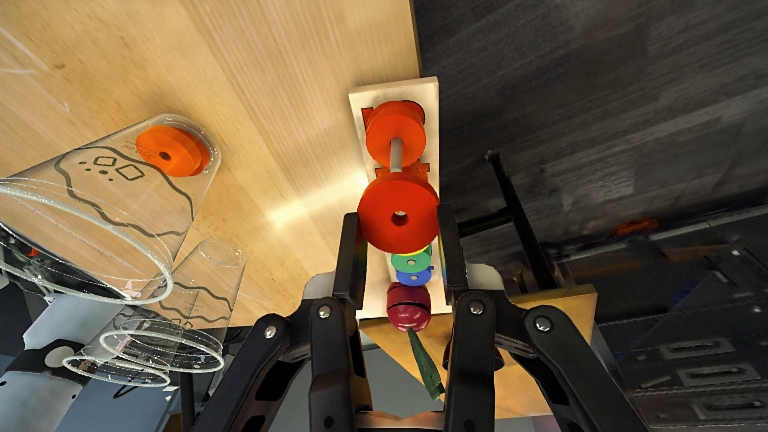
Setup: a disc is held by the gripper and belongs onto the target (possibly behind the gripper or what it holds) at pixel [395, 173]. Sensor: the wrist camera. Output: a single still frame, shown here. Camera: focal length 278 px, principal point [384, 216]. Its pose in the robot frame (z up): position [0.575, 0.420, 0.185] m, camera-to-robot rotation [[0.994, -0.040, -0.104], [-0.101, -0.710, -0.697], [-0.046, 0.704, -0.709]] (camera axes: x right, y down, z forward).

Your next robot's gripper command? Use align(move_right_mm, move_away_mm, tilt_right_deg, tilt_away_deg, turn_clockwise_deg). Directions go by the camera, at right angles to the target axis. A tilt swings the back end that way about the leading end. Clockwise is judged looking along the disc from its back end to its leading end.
align(-2.1, 0.0, 2, 15, 0)
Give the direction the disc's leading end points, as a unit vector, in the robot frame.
[0.02, -0.27, -0.96]
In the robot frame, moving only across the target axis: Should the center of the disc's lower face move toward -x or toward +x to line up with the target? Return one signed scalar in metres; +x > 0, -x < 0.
-0.0021
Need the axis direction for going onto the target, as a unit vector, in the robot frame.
[0.00, 0.00, -1.00]
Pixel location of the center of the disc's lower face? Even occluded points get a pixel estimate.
[399, 209]
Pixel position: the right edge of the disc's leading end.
[440, 210]
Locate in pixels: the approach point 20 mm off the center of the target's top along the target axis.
[395, 198]
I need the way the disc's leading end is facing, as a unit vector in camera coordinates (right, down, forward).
[0.09, -0.49, 0.87]
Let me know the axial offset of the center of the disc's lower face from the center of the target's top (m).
0.0278 m
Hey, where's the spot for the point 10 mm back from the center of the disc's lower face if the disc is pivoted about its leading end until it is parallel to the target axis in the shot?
[399, 225]
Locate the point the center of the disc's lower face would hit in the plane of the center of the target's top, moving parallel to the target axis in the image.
[399, 173]
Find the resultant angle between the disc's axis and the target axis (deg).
15.4 deg
